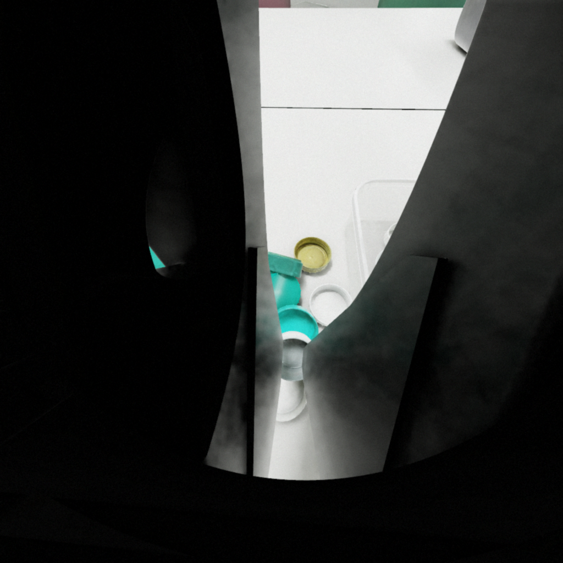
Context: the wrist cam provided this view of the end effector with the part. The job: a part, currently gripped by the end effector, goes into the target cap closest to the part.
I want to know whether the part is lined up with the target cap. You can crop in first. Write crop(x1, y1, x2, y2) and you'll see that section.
crop(240, 260, 360, 380)
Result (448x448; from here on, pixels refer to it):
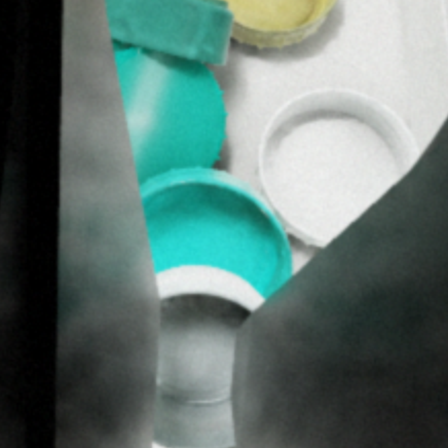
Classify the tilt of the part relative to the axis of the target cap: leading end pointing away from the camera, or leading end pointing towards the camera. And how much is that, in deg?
0°
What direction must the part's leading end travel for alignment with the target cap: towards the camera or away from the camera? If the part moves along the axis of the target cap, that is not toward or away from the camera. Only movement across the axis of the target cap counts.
Away
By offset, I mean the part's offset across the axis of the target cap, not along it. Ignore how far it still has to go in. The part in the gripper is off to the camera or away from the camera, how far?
To the camera, 5.0 mm.
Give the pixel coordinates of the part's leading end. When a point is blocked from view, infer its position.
(196, 334)
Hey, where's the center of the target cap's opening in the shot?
(195, 272)
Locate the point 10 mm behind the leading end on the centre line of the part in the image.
(196, 373)
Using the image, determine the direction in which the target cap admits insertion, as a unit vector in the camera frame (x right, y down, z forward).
[0.06, -0.21, 0.98]
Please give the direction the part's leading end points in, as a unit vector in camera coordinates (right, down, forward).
[0.07, -0.21, 0.98]
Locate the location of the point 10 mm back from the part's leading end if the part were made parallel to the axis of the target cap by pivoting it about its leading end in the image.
(196, 373)
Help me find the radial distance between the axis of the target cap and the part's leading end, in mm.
5.0 mm
